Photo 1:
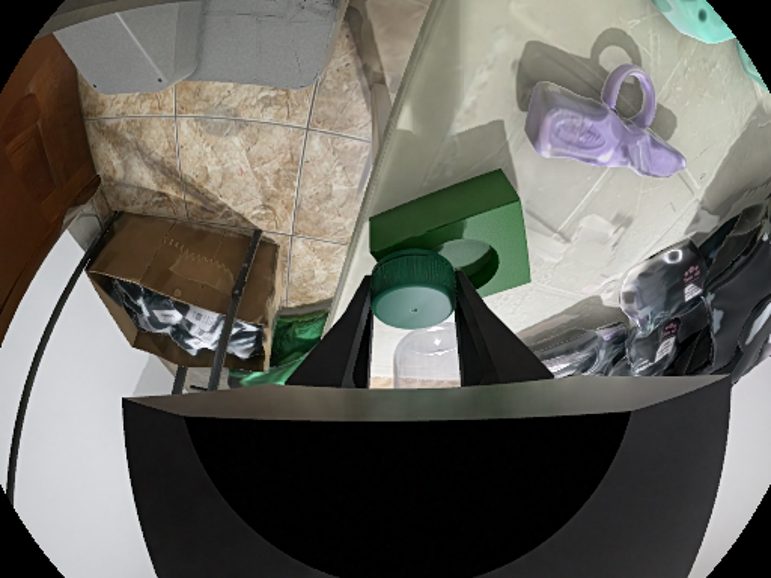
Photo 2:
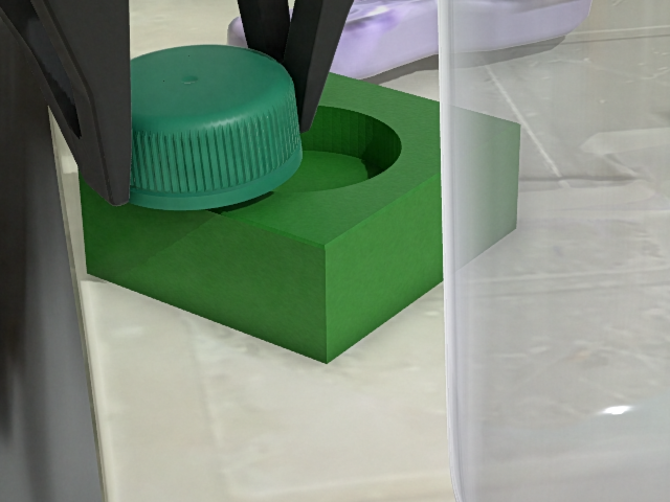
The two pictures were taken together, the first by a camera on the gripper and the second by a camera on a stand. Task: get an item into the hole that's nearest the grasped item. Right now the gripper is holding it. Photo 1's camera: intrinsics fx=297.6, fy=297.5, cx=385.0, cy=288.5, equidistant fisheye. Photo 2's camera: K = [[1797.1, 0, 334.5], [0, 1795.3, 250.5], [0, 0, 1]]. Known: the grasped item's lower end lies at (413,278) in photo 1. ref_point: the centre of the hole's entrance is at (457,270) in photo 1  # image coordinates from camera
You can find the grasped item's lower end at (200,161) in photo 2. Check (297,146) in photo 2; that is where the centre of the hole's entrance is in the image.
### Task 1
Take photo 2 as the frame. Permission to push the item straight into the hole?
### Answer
No. Swing the item's rear end 3° to the right, pivoting on its leading end. Shift the item 20.8 mm to the right and 11.9 mm further from the camera. Then guide it straight in.

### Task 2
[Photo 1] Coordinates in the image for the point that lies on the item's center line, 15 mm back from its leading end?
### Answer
(414,302)

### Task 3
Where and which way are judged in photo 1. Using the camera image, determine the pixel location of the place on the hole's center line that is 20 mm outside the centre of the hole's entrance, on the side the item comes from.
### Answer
(465,302)

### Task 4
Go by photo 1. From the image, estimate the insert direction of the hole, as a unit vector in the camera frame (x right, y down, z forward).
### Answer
[-0.05, -0.79, 0.61]

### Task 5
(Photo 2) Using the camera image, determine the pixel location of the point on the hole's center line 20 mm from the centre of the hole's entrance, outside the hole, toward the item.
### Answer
(295,60)

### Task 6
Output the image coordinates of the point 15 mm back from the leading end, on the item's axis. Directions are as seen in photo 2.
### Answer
(193,97)

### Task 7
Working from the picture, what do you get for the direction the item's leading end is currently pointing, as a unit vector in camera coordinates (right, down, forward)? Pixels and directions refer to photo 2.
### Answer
[0.07, 0.87, 0.49]

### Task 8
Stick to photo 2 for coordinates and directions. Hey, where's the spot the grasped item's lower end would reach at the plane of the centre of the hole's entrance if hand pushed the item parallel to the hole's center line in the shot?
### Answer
(201,173)

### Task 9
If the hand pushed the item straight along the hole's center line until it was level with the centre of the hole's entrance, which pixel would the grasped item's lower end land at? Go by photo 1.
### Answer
(412,274)
